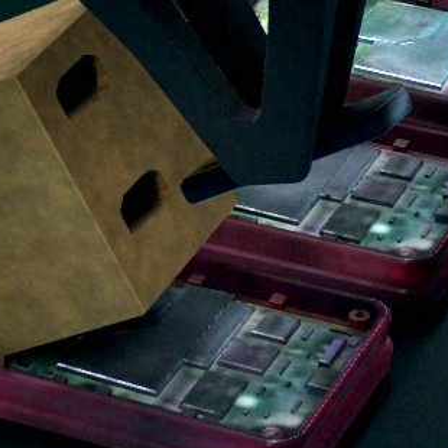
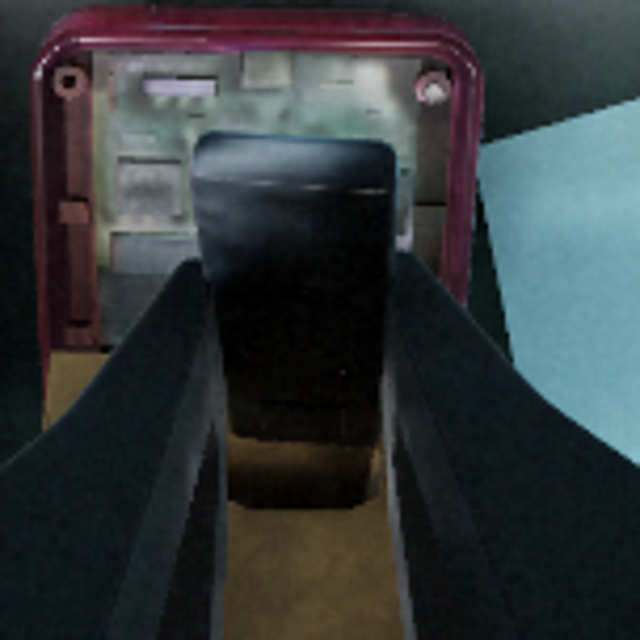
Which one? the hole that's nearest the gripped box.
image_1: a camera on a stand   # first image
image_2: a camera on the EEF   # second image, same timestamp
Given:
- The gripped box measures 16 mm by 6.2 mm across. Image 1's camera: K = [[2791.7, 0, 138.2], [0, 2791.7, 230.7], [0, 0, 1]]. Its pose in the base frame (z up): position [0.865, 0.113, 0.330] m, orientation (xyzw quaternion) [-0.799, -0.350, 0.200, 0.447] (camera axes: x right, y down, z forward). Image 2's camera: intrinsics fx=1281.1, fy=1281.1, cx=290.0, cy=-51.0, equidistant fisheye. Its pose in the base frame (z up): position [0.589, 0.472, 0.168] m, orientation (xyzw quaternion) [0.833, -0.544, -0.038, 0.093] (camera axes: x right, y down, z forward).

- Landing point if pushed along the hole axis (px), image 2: (300, 478)
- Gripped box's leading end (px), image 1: (197, 182)
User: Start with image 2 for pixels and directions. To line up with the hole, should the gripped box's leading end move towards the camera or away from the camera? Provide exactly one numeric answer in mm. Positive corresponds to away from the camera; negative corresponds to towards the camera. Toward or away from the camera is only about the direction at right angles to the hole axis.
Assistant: 0
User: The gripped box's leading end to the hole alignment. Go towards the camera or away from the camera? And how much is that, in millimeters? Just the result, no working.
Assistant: 0 mm
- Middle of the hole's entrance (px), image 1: (145, 201)
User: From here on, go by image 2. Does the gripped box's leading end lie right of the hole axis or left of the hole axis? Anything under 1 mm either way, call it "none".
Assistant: none
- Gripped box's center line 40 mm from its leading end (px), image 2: (295, 202)
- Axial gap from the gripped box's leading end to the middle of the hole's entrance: 13 mm
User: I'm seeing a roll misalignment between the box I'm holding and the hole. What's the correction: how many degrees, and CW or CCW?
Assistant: 6.9° CCW
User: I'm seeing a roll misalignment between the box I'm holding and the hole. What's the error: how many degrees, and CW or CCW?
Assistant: 6.9° CW
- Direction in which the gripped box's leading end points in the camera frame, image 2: [0.03, 0.74, 0.68]
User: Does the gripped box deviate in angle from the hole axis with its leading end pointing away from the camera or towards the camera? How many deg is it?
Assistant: Away, 1.4°
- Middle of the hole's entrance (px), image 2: (299, 475)
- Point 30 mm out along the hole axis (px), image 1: (267, 161)
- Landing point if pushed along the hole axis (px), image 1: (144, 199)
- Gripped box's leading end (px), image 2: (306, 426)
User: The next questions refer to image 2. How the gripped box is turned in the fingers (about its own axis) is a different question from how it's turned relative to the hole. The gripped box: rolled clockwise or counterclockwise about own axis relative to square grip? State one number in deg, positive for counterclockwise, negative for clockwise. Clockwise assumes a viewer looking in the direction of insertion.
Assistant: -7.3
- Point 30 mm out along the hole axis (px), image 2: (313, 341)
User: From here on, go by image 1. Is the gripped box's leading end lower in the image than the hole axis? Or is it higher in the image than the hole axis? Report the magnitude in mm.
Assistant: 0 mm
